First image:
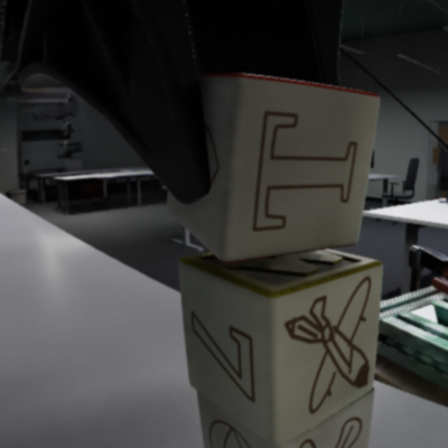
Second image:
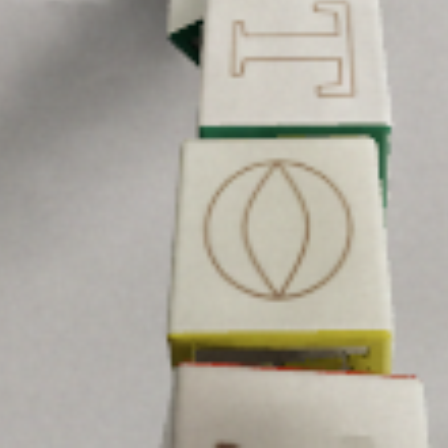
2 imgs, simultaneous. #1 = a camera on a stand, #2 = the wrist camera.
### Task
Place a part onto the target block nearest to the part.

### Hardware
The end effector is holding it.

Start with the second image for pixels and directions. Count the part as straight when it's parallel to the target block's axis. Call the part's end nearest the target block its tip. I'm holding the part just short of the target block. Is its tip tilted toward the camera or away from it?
Toward the camera.

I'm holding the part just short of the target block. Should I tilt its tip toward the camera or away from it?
Away from the camera.

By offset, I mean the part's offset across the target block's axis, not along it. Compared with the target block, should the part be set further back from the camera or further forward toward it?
Further back

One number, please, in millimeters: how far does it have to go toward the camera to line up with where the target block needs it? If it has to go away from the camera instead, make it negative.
-7.4 mm
